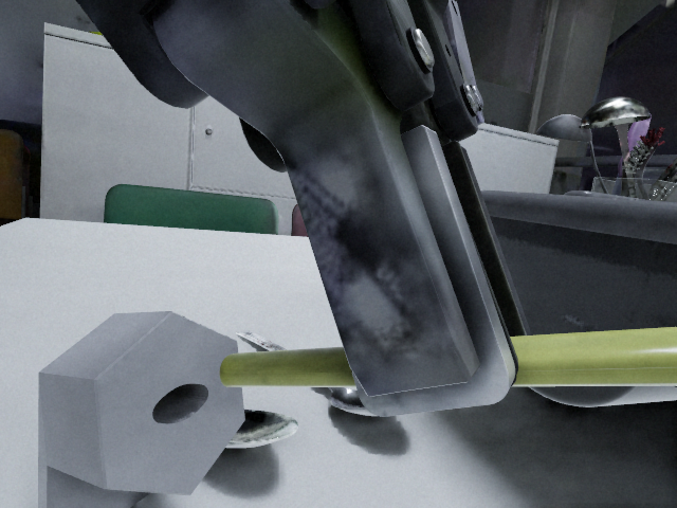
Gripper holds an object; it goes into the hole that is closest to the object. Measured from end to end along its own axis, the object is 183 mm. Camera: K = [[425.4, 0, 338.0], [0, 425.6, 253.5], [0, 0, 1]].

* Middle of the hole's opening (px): (182, 403)
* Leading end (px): (232, 369)
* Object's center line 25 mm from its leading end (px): (330, 366)
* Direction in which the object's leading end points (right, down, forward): [-0.85, 0.16, 0.50]
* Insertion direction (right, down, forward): [-0.82, 0.10, 0.56]
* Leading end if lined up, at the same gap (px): (239, 412)
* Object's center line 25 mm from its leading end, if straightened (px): (325, 376)
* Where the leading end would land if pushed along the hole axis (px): (175, 365)
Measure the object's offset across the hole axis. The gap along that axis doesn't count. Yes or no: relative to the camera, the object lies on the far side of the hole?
No
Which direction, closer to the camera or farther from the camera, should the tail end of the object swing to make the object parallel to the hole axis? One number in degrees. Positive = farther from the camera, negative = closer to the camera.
-3
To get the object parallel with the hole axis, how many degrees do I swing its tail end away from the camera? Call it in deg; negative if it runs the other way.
-3
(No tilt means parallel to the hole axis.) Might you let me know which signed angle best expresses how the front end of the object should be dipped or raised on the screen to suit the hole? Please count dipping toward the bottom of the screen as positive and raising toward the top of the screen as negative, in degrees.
-5°
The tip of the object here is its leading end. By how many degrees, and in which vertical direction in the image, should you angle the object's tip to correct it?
5° up
